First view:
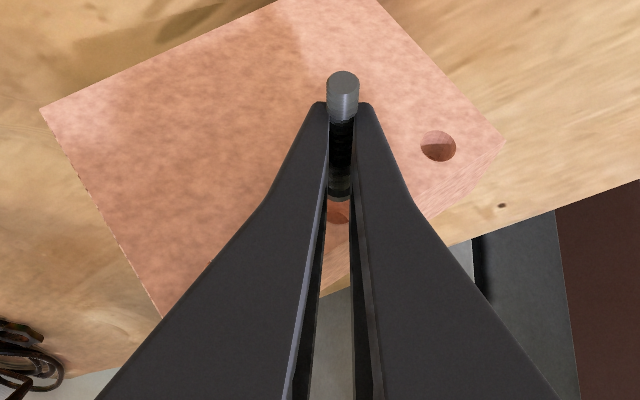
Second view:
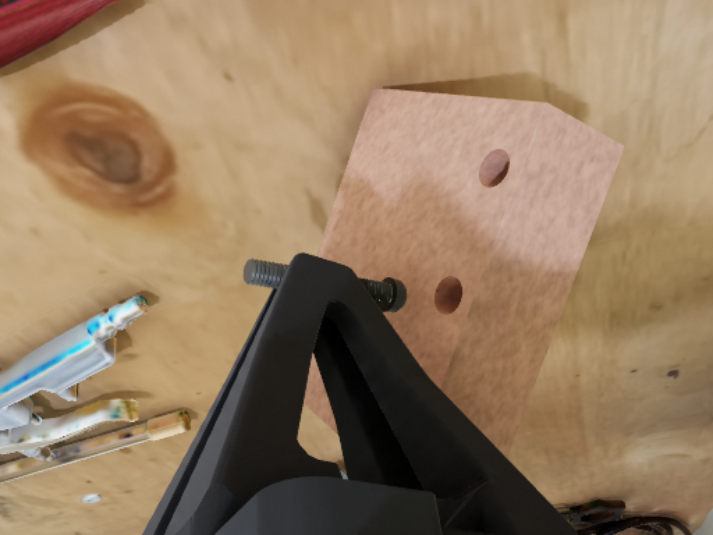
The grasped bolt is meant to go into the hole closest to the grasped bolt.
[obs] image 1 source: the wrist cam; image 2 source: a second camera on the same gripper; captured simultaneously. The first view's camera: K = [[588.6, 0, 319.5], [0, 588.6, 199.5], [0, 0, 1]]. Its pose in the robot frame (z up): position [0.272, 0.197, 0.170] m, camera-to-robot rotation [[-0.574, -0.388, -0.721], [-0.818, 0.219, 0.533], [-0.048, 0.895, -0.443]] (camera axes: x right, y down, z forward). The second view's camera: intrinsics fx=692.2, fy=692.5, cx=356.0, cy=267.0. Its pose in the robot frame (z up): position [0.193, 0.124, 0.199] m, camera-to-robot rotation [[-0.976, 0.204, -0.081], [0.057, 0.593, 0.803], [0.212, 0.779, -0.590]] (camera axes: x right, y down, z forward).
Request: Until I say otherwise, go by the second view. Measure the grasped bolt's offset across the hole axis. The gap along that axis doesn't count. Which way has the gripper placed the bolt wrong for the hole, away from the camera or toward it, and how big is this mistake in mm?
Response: Toward the camera, 1.4 mm.
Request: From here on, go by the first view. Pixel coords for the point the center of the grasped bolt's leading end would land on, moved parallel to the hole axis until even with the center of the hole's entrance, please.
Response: x=331, y=218
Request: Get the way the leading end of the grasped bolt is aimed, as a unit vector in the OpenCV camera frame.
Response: [0.01, 0.43, 0.90]
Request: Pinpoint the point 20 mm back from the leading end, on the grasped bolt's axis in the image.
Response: x=340, y=145
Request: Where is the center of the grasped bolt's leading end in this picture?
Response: x=338, y=188
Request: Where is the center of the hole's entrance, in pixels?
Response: x=338, y=206
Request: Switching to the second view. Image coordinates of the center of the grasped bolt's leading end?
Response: x=399, y=296
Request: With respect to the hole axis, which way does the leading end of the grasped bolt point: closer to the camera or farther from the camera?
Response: Closer
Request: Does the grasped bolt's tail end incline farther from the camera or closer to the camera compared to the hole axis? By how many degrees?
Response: 3.0° farther
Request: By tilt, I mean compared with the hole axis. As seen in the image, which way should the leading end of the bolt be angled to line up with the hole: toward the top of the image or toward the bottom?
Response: bottom
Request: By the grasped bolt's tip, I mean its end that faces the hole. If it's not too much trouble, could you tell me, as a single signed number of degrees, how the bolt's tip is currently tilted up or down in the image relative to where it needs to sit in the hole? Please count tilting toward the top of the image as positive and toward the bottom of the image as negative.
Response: +4.0°
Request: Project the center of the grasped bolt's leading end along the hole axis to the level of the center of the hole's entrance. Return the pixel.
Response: x=448, y=309
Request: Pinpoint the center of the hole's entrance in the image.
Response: x=448, y=295
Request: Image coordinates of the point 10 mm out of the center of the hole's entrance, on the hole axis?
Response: x=420, y=287
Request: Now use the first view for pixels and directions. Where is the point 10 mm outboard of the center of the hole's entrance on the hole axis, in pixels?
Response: x=342, y=189
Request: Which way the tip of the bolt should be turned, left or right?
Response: It should be turned to the left.
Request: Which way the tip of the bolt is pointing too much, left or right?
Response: It points too much to the right.
